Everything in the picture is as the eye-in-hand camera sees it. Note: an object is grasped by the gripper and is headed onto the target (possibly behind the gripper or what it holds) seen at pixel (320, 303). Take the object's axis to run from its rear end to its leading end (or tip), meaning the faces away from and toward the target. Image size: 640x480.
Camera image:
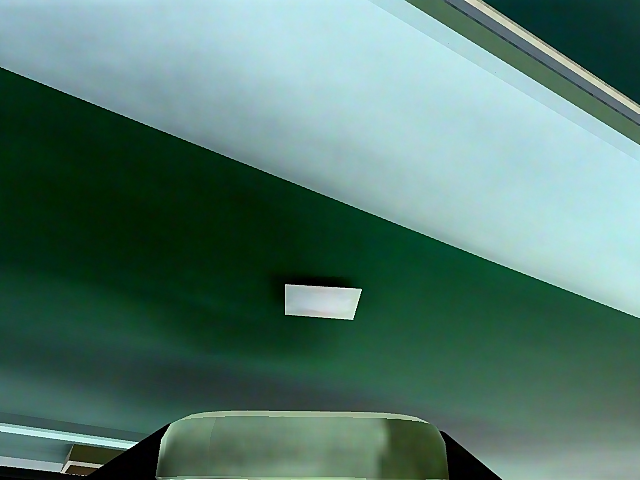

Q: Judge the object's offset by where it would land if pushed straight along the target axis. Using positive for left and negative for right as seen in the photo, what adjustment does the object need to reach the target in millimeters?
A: -1.5 mm
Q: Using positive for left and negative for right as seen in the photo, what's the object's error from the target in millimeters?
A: +1.5 mm
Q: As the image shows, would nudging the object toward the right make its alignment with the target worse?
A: No
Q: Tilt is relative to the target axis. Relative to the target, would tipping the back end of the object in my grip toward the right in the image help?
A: No
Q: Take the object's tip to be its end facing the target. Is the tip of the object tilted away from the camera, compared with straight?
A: No
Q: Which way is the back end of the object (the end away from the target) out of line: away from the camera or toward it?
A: Away from the camera
